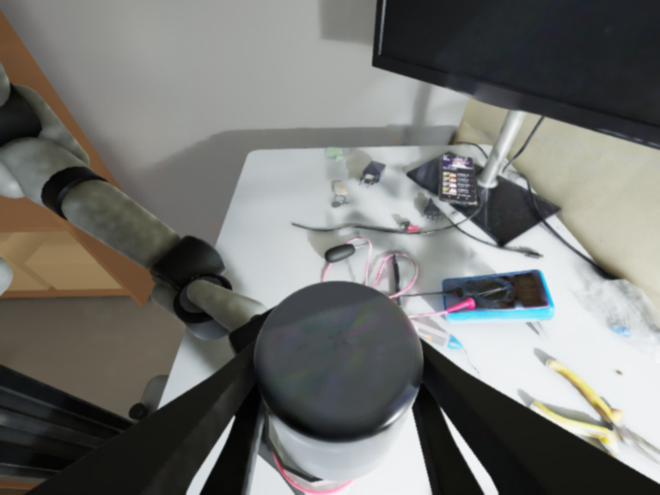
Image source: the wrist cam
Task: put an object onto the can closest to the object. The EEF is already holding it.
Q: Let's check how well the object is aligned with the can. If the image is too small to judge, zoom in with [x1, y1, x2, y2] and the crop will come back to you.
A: [210, 240, 440, 470]
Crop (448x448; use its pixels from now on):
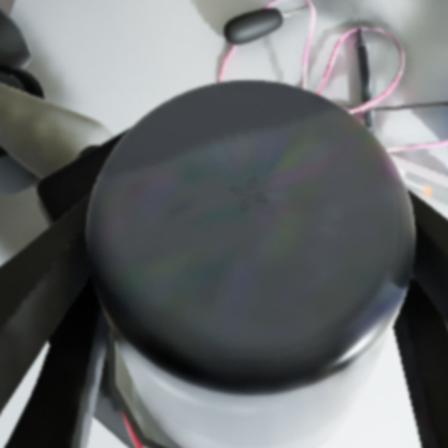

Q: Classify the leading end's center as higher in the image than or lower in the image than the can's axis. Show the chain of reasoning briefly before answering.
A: Leading end at (248, 313), can at (212, 334)
Gap along the axis ≈ 5.4 mm
Pushed straight on, it lands at (248, 320)
Its miss has a component of 13.7 px toward the top of the picture
Scale that way ≈ 4.95 px/mm
Offset = 13.7 / 4.95 = 2.8 mm
Answer: Higher

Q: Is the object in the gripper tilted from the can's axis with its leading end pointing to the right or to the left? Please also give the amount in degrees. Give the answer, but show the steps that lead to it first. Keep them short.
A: Leading end at (248, 313)
50 mm back along its center line: (249, 195)
If it were straight, that would be at (249, 223)
The difference has a component of 0.0 px to the right
At about 6.37 px/mm, that's 0.0 / 6.37 = 0.0 mm
Its top leans asin(0.0 / 50) = 0° that way
Answer: 0 degrees

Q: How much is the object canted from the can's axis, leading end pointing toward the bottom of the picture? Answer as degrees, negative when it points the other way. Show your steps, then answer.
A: Leading end at (248, 313)
50 mm back along its center line: (249, 195)
If it were straight, that would be at (249, 223)
The difference has a component of 27.9 px toward the top of the picture
At about 6.21 px/mm, that's 27.9 / 6.21 = 4.5 mm
Its top leans asin(4.5 / 50) = 5° that way, so its leading end points toward the bottom of the picture
Answer: +5
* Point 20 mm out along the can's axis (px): (208, 308)
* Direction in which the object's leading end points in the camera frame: [0.02, 0.74, 0.67]
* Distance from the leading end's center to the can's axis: 8.6 mm
